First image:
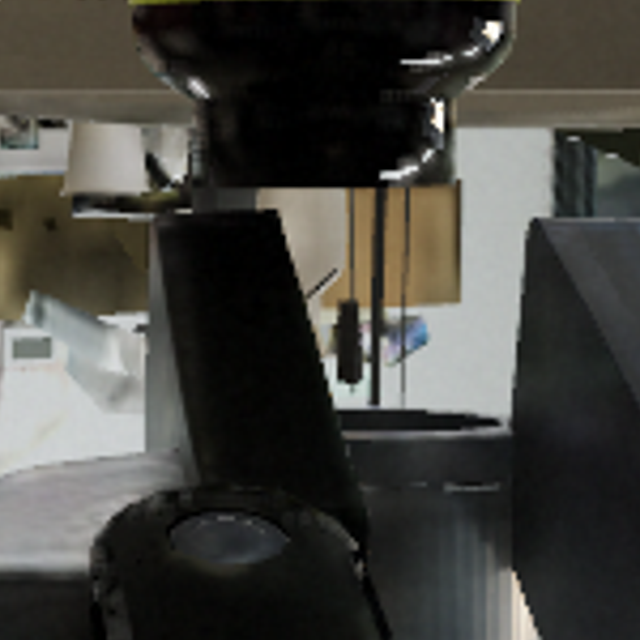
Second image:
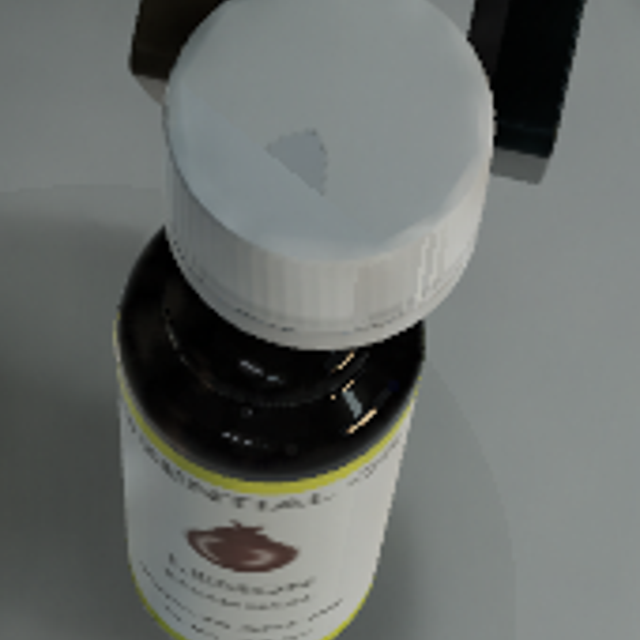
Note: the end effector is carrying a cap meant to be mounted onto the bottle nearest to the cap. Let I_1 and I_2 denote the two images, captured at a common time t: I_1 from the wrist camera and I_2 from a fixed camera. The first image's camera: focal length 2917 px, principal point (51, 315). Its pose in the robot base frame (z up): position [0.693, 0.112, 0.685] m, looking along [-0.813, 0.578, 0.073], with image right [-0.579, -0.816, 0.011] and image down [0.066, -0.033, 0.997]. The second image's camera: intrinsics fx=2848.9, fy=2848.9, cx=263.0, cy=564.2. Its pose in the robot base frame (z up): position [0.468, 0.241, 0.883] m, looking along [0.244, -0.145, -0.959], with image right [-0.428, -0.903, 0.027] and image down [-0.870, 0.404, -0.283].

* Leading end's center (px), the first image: (369, 420)
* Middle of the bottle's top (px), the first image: (324, 184)
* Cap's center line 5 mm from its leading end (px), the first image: (368, 500)
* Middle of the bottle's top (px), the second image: (275, 281)
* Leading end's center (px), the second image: (321, 204)
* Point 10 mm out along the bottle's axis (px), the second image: (279, 226)
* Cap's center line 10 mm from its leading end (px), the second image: (327, 138)
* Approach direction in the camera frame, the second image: [-0.03, 0.28, 0.96]
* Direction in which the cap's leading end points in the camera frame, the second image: [-0.02, 0.31, 0.95]
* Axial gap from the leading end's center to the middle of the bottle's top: 15 mm
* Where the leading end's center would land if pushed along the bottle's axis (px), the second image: (312, 285)
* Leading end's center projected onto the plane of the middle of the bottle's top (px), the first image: (368, 184)
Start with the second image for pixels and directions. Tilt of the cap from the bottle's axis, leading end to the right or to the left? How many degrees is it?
Right, 0.8°
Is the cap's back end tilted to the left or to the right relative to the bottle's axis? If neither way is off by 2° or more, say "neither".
neither
